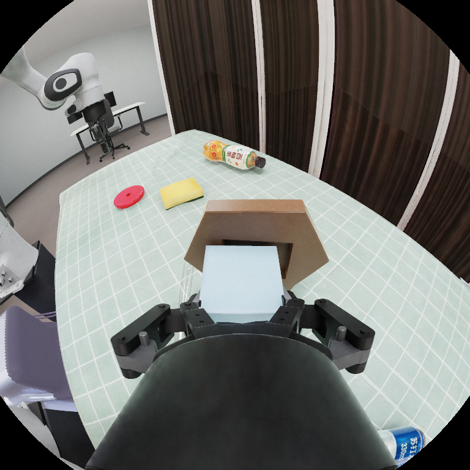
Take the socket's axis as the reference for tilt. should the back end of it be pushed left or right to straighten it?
left

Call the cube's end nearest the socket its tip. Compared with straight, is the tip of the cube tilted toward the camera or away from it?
The tip is tilted 3° away from the camera.

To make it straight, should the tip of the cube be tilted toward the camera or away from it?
The tip should be tilted 3° toward the camera.

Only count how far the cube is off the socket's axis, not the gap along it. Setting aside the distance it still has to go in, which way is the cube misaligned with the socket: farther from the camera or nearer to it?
Farther

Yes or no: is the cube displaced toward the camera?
No

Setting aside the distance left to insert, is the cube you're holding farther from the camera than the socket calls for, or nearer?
Farther

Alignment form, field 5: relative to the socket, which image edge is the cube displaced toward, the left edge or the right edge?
Left edge
